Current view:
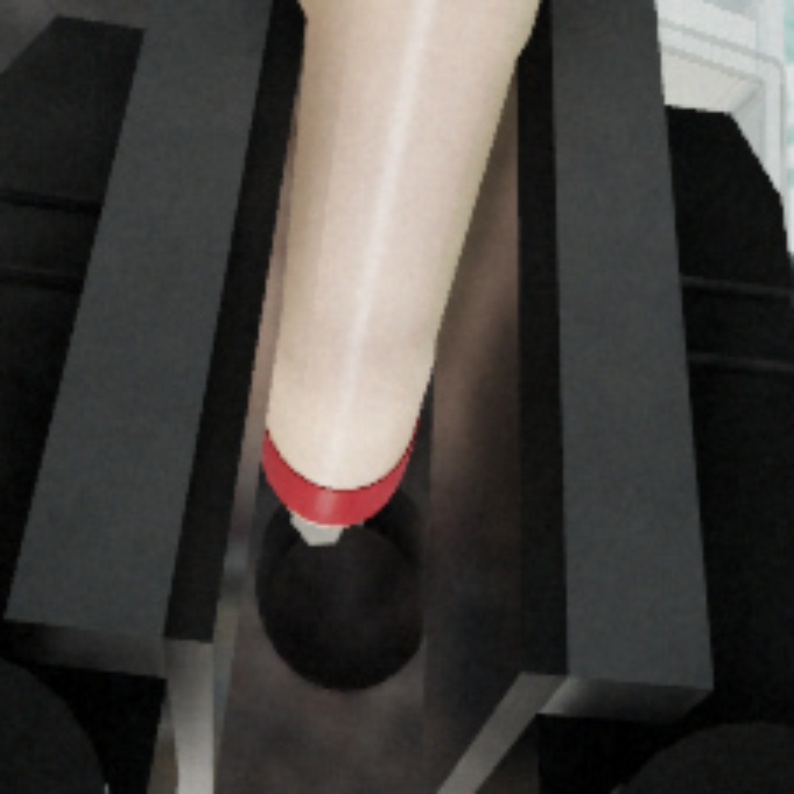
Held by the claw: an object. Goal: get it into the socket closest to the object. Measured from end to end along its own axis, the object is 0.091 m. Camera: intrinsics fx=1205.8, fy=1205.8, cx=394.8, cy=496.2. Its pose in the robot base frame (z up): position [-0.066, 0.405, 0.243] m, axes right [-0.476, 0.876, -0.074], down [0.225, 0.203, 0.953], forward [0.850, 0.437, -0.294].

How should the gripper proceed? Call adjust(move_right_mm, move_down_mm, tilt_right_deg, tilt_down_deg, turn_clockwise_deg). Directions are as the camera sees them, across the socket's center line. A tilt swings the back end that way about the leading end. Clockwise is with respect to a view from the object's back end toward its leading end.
adjust(2.3, 4.8, -4, 10, 0)

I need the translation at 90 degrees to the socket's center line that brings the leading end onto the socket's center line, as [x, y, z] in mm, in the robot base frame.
[-1.1, 2.4, 4.7]

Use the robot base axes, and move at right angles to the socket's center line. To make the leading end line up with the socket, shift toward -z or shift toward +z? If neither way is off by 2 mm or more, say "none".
+z

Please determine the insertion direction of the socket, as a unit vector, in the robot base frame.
[0.91, 0.43, 0.00]

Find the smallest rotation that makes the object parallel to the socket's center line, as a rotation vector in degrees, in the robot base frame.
[-5, 10, 4]

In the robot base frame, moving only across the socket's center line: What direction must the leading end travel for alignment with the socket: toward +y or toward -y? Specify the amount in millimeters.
+y, 2 mm
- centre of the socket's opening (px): x=347, y=576
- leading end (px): x=321, y=511
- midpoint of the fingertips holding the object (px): x=381, y=189
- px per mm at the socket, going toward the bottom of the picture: 11.2
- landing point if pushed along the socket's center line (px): x=321, y=522
